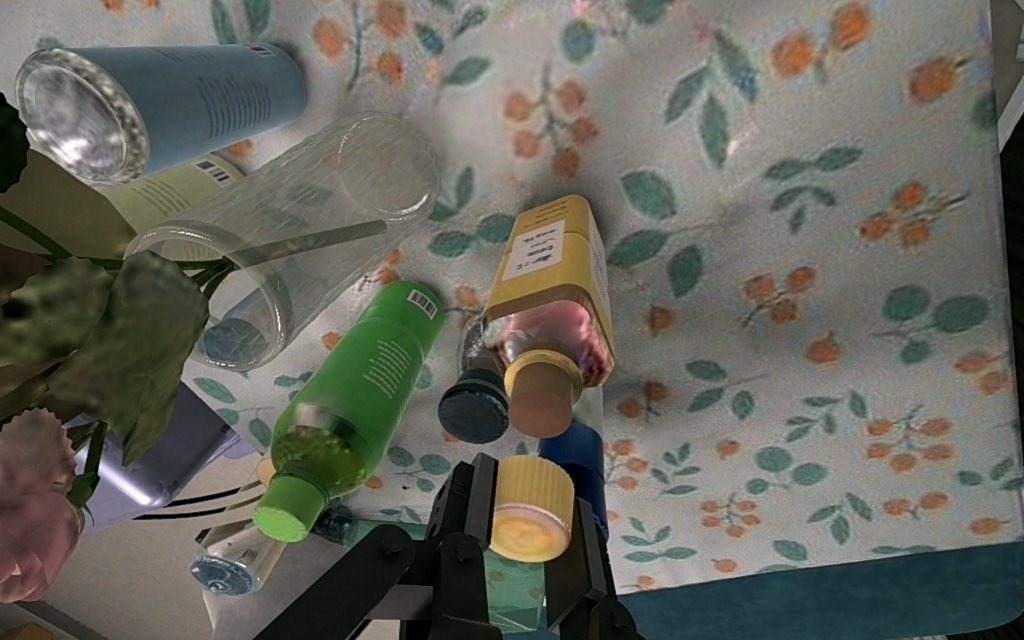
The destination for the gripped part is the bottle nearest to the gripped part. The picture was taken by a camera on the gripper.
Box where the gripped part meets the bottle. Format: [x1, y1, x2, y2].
[400, 340, 650, 590]
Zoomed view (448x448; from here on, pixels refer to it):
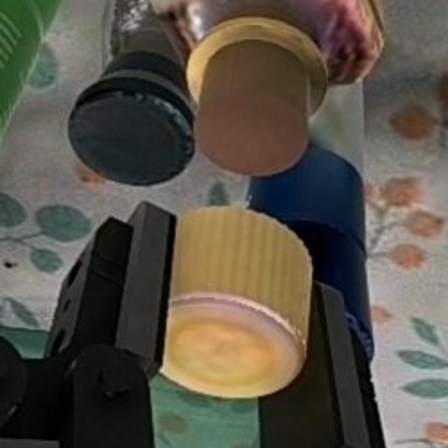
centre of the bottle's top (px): (250, 134)
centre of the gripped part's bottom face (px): (232, 259)
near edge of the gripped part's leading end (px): (239, 206)
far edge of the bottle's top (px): (245, 175)
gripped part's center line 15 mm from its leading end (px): (222, 328)
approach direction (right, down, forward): [0.14, -0.53, 0.84]
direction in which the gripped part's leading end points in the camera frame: [0.16, -0.53, 0.83]
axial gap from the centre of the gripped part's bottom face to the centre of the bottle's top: 31.7 mm
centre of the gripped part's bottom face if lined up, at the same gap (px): (236, 249)
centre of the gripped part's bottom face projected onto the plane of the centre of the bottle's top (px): (247, 144)
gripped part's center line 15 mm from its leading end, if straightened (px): (224, 328)
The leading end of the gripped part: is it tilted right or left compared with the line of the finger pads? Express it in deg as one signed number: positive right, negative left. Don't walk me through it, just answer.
2
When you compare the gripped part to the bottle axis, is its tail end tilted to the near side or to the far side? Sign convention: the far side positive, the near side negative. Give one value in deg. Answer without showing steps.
0
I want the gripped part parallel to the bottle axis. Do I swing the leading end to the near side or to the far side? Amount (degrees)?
0°
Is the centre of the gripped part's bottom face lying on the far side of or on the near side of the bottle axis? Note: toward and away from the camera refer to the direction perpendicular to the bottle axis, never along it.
far side
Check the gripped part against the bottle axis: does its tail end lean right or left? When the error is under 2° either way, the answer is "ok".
ok
